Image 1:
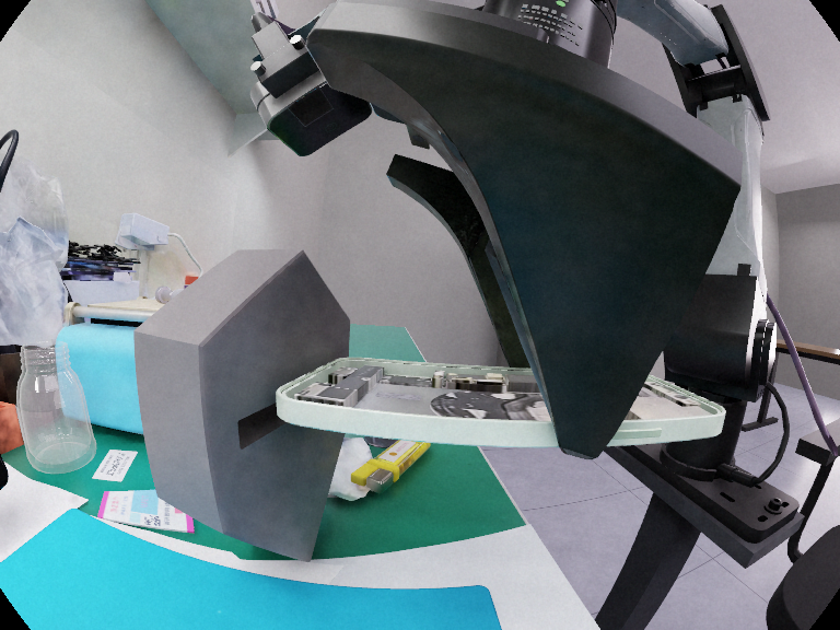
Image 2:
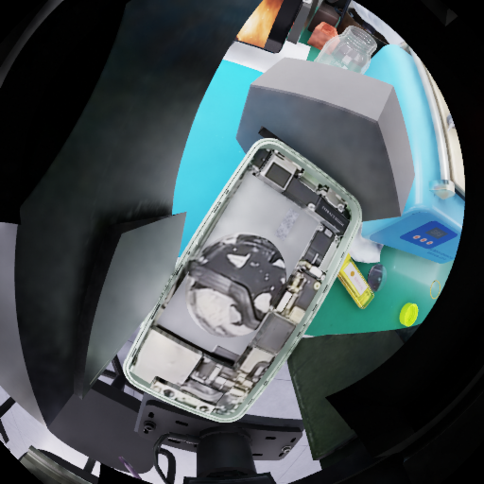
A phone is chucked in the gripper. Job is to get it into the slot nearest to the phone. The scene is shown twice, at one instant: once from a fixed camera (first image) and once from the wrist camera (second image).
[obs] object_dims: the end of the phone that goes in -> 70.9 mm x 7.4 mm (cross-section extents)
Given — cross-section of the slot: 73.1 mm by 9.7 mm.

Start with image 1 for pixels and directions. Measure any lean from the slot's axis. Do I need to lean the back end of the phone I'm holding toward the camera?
Yes.
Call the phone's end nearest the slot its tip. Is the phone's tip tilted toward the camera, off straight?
Yes.
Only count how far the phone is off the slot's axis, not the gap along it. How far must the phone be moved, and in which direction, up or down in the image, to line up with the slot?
9.6 mm down
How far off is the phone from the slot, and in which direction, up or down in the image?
9.6 mm up
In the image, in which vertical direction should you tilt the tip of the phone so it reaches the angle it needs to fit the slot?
Up
